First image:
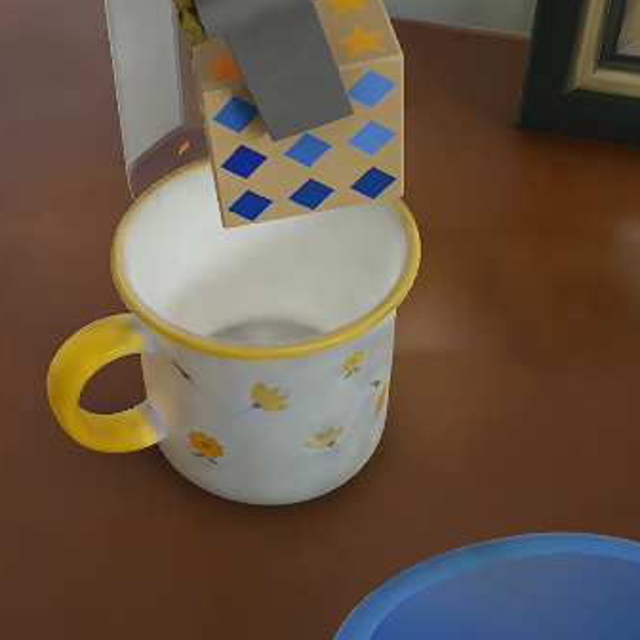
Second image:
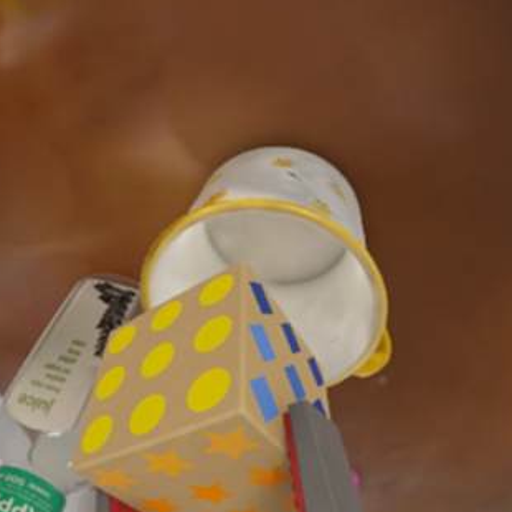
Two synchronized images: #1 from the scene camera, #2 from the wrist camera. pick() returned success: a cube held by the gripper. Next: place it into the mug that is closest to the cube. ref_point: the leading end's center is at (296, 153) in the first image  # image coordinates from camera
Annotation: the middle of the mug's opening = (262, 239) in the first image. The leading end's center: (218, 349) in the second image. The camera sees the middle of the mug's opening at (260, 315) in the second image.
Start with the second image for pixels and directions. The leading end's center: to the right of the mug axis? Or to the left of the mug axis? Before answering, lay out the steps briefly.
Leading end at (218, 349), mug at (260, 315)
Gap along the axis ≈ 30.4 mm
Pushed straight in, it lands at (232, 297)
Its miss has a component of 30.4 px to the left
Scale that way ≈ 2.46 px/mm
Offset = 30.4 / 2.46 = 12.4 mm
Answer: Left
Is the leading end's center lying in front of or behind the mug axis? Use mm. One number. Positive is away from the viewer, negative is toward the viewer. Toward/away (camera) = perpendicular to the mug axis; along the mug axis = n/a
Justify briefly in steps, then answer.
The second image: leading end at (218, 349), mug at (260, 315)
The first image: leading end at (296, 153), mug at (262, 239)
Let g be the gap along the axis, d the offset away from the second image's camera, and s the offset to the right in the second image
s ≈ -12.4 mm
In the second image it looks 14.5 mm out along the axis: 0.64 g + 0.77 d + 0.04 s = 14.5
In the first image it looks 11.8 mm across the axis (right is positive): -0.83 d - 0.56 s = 11.8
Solving: g = 30.5 mm, d = -5.9 mm
Answer: -5.9
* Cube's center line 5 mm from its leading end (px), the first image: (295, 142)
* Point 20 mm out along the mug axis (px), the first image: (261, 193)
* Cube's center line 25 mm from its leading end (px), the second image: (215, 405)
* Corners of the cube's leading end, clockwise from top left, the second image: (108, 331), (244, 257), (323, 367), (201, 414)
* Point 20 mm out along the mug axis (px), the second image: (253, 348)
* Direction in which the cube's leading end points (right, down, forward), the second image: [0.02, -0.71, 0.70]
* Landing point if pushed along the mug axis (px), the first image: (297, 224)
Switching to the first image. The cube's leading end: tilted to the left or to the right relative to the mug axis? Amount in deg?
4° right
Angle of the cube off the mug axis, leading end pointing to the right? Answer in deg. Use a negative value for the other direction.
4
